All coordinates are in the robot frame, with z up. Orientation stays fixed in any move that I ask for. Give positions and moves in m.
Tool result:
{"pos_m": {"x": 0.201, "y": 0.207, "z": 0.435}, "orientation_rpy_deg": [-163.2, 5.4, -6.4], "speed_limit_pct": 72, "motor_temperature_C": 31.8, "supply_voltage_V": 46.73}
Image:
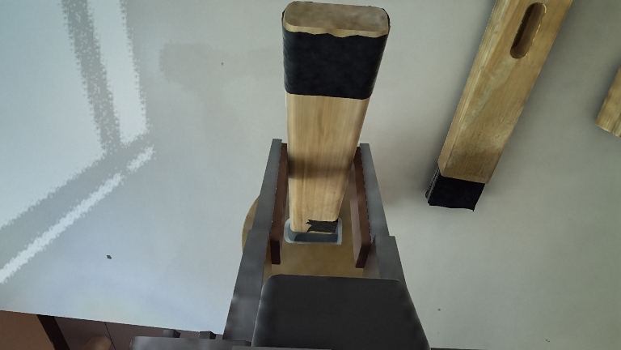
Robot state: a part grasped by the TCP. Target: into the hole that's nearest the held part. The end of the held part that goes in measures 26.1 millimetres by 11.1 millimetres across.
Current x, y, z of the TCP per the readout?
{"x": 0.201, "y": 0.207, "z": 0.435}
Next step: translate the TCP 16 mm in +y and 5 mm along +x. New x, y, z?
{"x": 0.206, "y": 0.223, "z": 0.435}
